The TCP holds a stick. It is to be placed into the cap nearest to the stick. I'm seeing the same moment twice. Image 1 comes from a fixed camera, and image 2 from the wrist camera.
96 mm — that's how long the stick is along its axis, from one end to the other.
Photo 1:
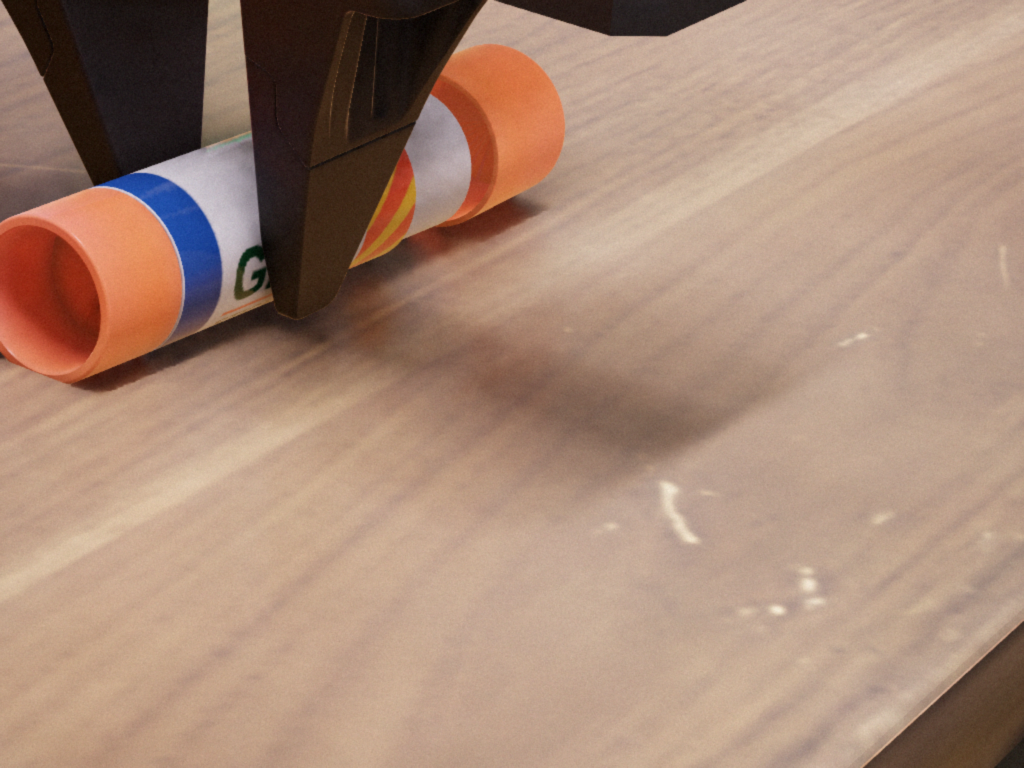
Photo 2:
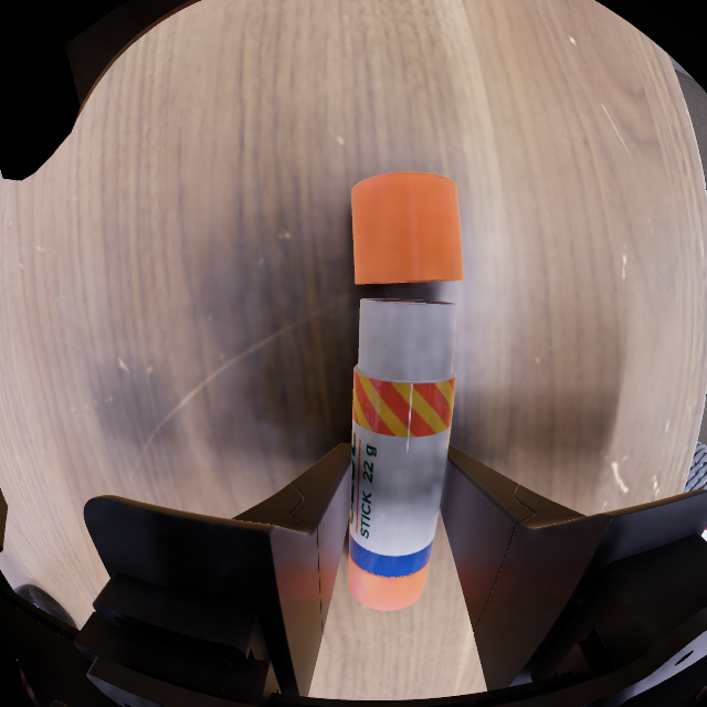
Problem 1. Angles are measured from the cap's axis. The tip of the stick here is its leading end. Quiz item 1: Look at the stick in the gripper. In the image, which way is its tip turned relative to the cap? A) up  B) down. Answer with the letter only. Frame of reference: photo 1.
B
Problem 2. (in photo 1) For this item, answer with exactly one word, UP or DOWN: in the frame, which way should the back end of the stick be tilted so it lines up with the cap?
DOWN
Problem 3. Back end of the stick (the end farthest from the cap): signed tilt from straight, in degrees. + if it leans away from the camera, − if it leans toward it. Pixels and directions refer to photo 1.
4°
